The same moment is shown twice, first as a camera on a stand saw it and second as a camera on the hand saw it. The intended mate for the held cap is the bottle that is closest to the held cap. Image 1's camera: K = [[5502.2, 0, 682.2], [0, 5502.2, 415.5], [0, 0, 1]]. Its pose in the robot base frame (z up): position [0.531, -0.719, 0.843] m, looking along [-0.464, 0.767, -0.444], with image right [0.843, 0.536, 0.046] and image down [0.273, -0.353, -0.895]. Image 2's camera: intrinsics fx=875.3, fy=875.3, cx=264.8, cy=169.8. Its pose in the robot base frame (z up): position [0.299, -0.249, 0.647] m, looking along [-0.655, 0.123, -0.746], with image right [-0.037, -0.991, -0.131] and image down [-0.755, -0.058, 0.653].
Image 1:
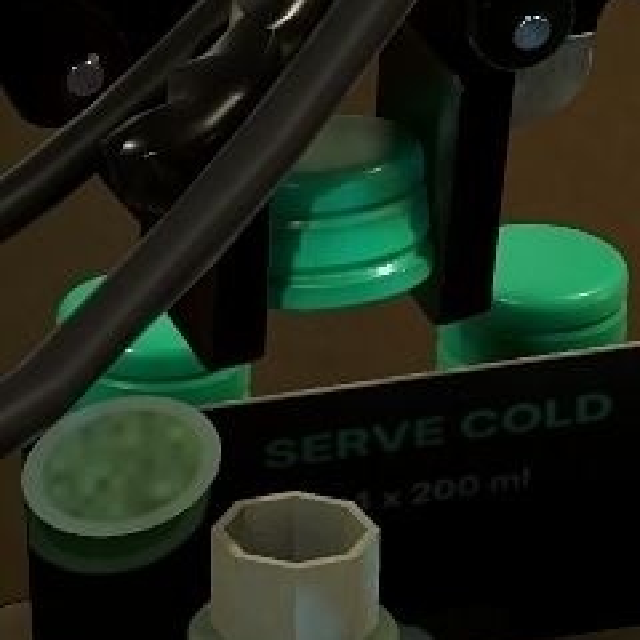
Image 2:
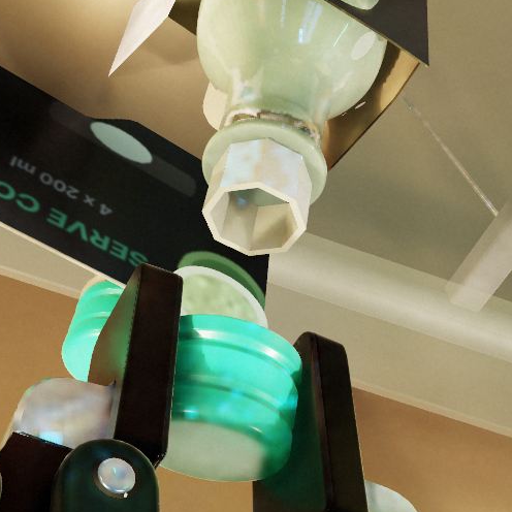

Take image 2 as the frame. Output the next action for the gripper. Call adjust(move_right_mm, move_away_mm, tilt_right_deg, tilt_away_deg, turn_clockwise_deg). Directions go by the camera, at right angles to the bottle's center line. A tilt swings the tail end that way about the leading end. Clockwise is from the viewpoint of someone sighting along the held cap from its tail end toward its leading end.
adjust(0.4, 4.5, 0, -9, 0)
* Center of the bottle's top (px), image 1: [295, 529]
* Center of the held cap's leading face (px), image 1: [327, 276]
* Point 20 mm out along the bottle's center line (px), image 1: [298, 384]
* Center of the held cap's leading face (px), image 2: [224, 354]
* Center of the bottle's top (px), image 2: [254, 220]
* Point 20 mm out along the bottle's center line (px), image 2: [238, 296]
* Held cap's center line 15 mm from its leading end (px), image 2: [207, 441]
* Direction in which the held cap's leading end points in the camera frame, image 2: [0.15, -0.76, 0.63]
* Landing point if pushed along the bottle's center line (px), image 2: [255, 203]
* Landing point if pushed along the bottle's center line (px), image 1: [322, 541]
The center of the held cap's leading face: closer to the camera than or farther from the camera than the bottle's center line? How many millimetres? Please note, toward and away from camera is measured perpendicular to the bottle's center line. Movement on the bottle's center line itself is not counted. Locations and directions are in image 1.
Closer, 3 mm
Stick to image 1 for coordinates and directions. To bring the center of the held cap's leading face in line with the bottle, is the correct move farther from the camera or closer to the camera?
Farther
